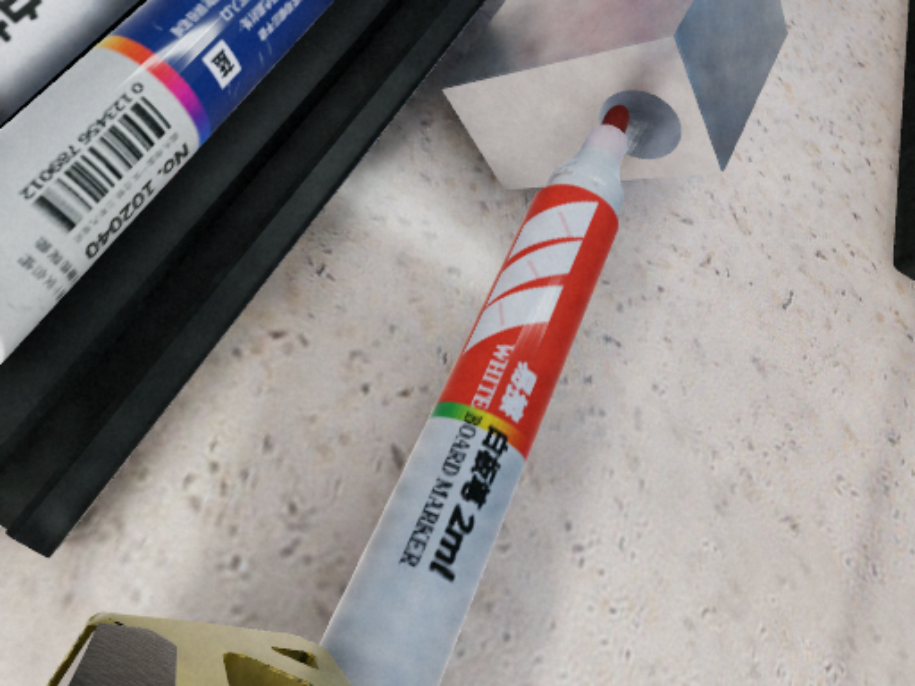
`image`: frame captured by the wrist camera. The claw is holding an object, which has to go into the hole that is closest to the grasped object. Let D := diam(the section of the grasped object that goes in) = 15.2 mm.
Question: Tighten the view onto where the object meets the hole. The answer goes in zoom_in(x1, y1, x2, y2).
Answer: zoom_in(450, 10, 910, 470)
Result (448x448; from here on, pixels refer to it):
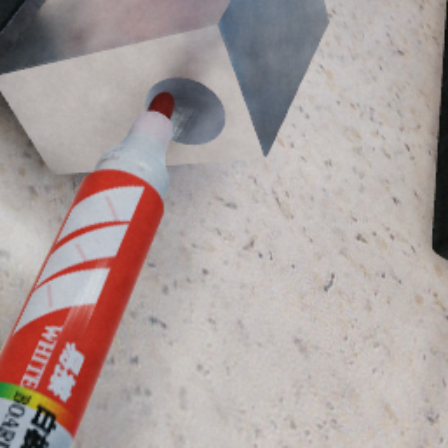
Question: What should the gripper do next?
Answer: Swing the object's back end 4.9 degrees left, pivoting on its leading end. Move the object 4.5 mm right and 3.5 mm away from the camera. Then slide it straight in.
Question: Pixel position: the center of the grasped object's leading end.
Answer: (167, 94)
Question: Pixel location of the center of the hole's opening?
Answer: (184, 112)
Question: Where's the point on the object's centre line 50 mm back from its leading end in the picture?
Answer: (72, 311)
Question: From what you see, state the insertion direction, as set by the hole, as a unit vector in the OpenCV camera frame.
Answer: [0.47, -0.79, 0.39]
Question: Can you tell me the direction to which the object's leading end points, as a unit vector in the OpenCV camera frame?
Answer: [0.40, -0.83, 0.39]
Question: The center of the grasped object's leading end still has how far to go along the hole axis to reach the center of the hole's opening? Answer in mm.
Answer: 1.5 mm
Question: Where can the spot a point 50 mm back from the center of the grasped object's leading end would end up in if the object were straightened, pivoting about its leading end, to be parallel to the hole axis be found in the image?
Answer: (48, 299)
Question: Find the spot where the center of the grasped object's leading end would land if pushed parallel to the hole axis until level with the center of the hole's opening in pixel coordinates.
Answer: (170, 89)
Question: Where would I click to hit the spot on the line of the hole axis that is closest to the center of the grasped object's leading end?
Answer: (181, 117)
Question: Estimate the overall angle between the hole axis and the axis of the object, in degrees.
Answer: 4.9 degrees
